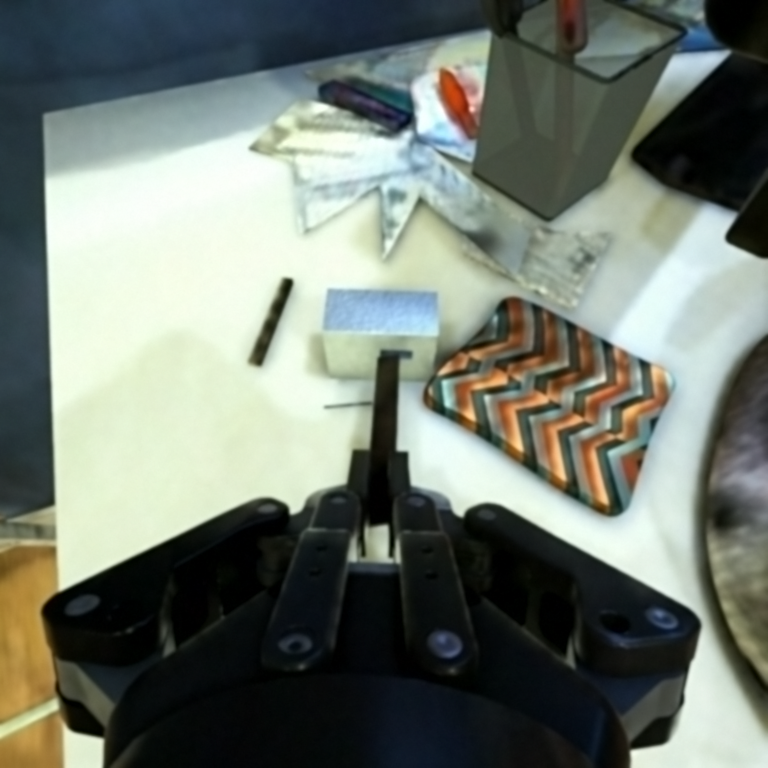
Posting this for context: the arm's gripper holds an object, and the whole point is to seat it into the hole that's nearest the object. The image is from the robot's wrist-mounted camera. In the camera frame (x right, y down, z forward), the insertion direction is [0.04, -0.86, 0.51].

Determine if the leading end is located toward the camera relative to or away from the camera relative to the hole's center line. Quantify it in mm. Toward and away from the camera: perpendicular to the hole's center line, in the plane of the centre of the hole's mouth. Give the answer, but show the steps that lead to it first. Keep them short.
Leading end at (388, 356), hole at (396, 354)
Gap along the axis ≈ 4.9 mm
Pushed straight in, it lands at (388, 348)
Its miss has a component of 5.9 px toward the camera
Scale that way ≈ 1.17 px/mm
Offset = 5.9 / 1.17 = 5.0 mm
So: 5.0 mm toward
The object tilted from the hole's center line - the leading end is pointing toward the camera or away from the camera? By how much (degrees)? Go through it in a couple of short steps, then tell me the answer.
Leading end at (388, 356)
50 mm back along its center line: (384, 444)
If it were straight, that would be at (384, 455)
The difference has a component of 8.9 px toward the camera
At about 0.95 px/mm, that's 8.9 / 0.95 = 9.4 mm
Its back end leans asin(9.4 / 50) = 11° that way, so its leading end points away from the camera
So: 11° away
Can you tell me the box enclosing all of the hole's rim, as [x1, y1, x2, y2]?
[379, 349, 413, 359]
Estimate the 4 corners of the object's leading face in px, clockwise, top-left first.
(377, 356), (399, 354), (399, 357), (378, 359)
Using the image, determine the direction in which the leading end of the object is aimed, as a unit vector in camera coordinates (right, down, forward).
[0.04, -0.75, 0.66]
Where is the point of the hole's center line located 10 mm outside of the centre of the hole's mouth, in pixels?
(395, 371)
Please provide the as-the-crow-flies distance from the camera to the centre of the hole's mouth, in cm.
24.4 cm
